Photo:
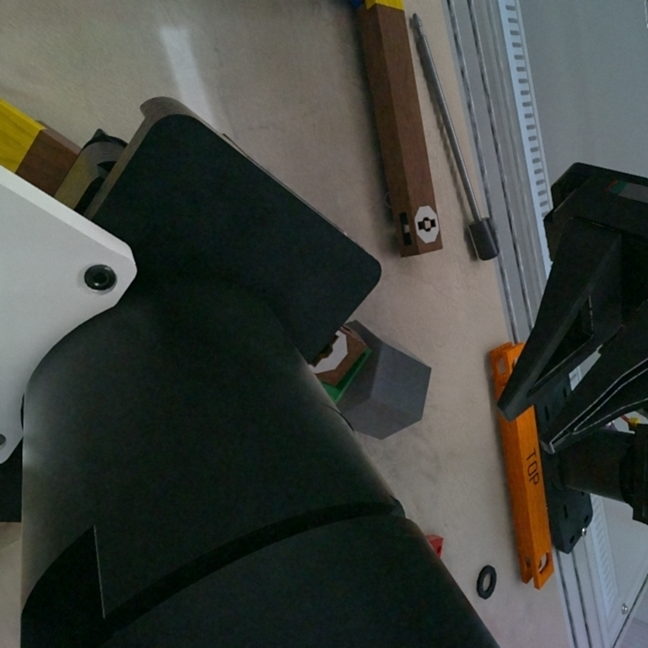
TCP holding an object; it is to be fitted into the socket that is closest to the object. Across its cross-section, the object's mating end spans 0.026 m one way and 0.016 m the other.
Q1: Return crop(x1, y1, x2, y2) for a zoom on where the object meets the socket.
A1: crop(290, 310, 410, 430)
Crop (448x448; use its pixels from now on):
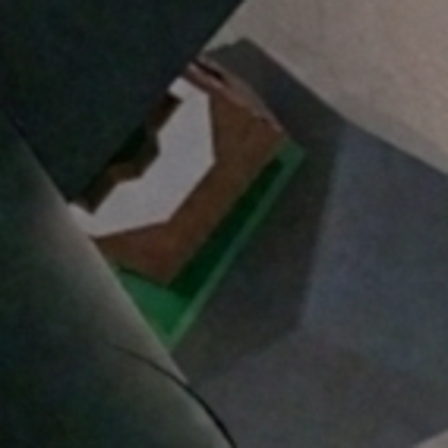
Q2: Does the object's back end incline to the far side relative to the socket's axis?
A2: yes
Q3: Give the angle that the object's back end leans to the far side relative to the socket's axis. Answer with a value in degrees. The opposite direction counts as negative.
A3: +8
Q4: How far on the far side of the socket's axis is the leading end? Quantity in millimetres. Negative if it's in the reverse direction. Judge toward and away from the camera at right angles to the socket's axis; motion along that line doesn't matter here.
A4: -4
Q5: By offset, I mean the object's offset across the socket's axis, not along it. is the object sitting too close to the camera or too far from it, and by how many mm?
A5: too close to the camera, 4 mm
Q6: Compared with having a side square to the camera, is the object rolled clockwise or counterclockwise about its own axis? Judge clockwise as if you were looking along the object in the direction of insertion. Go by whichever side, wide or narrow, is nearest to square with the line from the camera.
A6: clockwise
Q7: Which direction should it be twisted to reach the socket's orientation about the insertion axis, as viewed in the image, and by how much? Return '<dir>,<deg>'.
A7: counterclockwise,4
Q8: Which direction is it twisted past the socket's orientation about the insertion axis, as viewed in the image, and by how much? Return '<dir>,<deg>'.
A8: clockwise,4
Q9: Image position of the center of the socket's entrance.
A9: [195, 218]
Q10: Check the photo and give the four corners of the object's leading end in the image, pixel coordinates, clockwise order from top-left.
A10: [249, 84], [290, 136], [165, 290], [132, 230]
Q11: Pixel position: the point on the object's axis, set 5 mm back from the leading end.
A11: [180, 168]
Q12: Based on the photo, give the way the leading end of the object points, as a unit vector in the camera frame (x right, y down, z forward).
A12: [0.75, 0.49, 0.44]
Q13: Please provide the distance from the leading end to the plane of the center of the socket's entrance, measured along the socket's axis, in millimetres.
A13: 4 mm
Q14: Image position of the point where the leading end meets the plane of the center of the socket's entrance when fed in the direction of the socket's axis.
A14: [229, 195]
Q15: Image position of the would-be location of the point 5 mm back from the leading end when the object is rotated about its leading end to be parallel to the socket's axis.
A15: [181, 172]
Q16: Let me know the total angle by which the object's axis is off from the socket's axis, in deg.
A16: 10 deg
